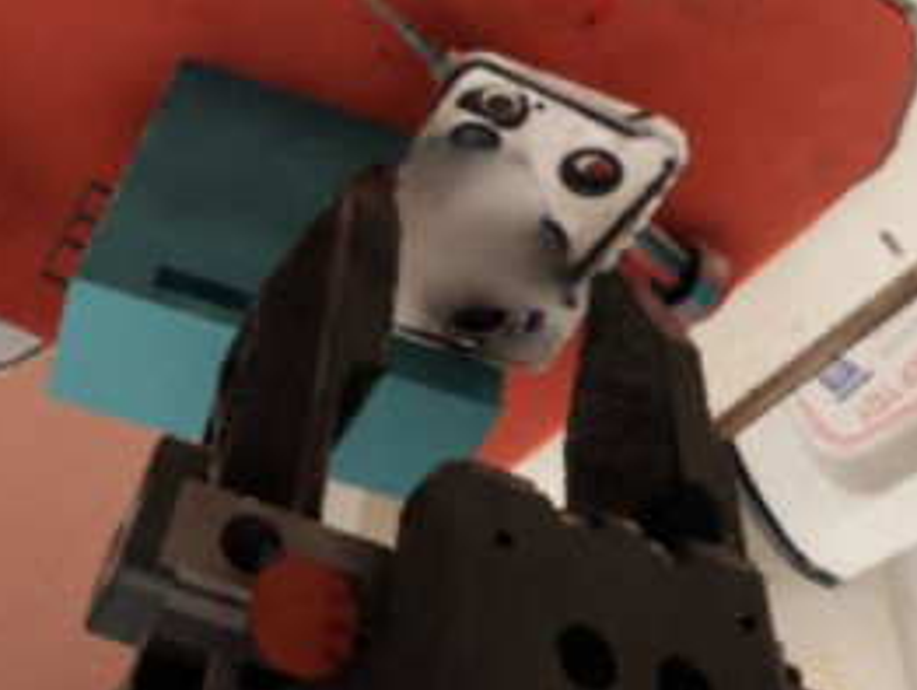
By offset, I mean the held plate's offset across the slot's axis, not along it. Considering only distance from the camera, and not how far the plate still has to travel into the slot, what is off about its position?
It is too far from the camera

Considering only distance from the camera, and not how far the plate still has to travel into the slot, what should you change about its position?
Move it closer to the camera

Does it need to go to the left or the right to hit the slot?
left
